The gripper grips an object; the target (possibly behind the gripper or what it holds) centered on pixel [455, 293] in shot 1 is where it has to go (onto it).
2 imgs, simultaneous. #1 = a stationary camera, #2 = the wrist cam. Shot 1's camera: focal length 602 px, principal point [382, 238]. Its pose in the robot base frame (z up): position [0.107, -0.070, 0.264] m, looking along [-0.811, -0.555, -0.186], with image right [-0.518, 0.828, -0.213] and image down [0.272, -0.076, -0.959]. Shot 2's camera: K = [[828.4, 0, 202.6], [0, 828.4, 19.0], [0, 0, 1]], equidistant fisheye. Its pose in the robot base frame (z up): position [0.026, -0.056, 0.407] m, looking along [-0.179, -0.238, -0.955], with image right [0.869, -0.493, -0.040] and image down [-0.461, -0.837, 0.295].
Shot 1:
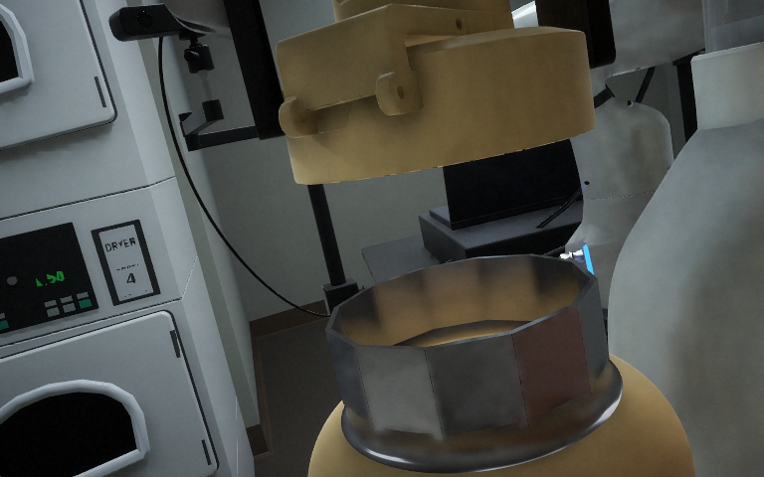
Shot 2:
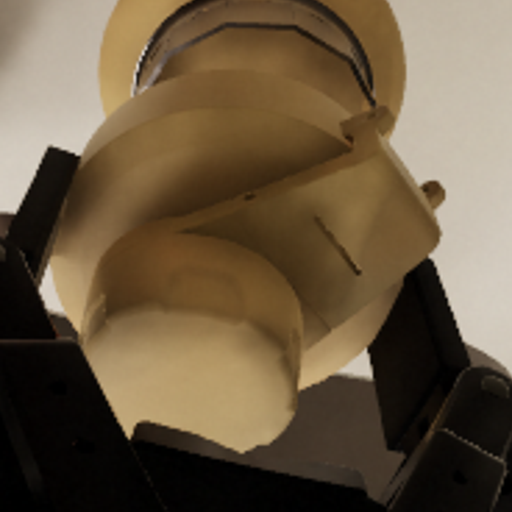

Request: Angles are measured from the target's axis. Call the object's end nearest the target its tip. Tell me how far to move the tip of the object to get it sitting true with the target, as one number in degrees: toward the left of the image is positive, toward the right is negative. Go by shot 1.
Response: -2°
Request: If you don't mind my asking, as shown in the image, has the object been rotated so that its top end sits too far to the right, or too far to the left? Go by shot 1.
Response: Its top end sits 2° too far to the right.
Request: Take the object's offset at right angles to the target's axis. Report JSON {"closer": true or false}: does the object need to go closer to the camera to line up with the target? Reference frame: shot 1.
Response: {"closer": true}
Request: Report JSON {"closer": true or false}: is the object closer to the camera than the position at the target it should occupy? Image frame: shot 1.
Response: {"closer": false}
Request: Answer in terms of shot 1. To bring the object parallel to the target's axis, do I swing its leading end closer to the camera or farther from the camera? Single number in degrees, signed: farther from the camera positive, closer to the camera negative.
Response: 0
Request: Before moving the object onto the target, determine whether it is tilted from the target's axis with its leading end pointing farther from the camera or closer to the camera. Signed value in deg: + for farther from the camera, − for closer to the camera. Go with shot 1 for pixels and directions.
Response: 0
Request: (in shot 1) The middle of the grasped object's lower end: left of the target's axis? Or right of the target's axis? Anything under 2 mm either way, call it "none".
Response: Right
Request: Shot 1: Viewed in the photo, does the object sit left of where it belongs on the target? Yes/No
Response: No
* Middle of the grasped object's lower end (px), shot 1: [441, 153]
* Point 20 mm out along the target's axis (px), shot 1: [438, 211]
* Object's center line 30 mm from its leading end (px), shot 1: [418, 21]
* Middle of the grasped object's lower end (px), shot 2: [230, 220]
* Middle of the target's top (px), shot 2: [255, 141]
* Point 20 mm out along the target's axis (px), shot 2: [257, 180]
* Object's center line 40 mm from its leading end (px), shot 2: [222, 335]
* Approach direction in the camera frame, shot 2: [0.04, -0.29, 0.95]
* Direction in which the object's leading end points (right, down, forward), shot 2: [0.06, -0.28, 0.96]
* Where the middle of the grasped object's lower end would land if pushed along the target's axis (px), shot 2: [231, 152]
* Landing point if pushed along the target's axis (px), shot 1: [467, 284]
